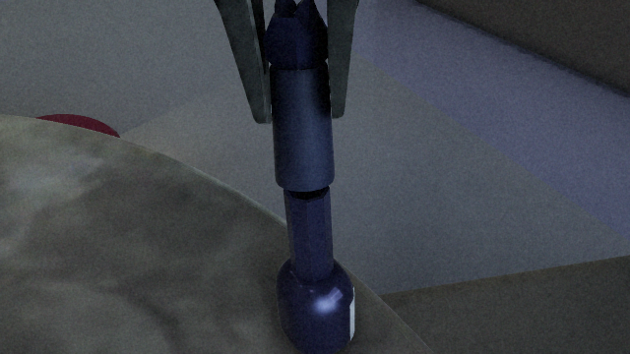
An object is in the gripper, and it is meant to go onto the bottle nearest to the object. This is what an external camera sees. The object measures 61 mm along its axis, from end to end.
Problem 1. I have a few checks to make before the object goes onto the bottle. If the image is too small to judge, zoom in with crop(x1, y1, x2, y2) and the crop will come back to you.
crop(170, 30, 400, 260)
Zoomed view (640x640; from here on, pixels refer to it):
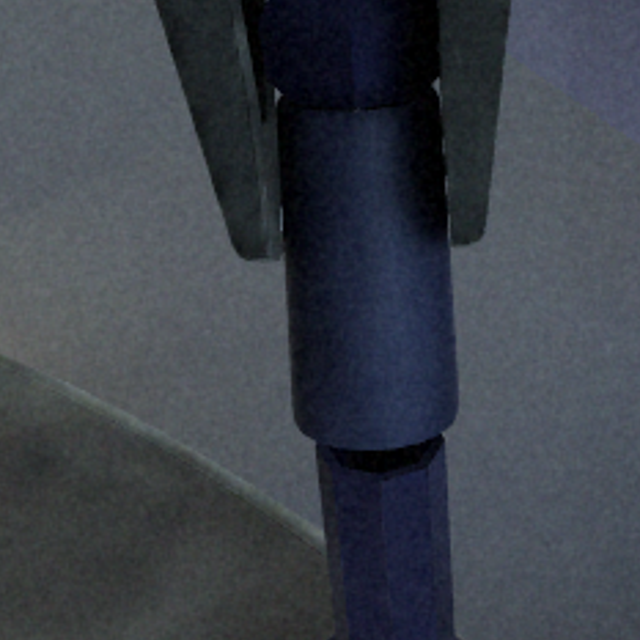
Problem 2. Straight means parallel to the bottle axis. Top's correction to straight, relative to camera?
8° toward the camera.
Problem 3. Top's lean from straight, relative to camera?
8° away from the camera.
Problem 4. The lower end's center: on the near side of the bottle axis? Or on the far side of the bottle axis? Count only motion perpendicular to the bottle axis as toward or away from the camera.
Far side
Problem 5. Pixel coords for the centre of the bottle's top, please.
(380, 442)
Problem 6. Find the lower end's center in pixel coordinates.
(376, 413)
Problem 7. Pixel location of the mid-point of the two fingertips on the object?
(363, 255)
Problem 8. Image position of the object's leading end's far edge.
(374, 378)
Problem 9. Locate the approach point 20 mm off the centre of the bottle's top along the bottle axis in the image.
(370, 301)
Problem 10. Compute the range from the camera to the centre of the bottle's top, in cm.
17.9 cm
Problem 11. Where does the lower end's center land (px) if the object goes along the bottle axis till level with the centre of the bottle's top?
(377, 427)
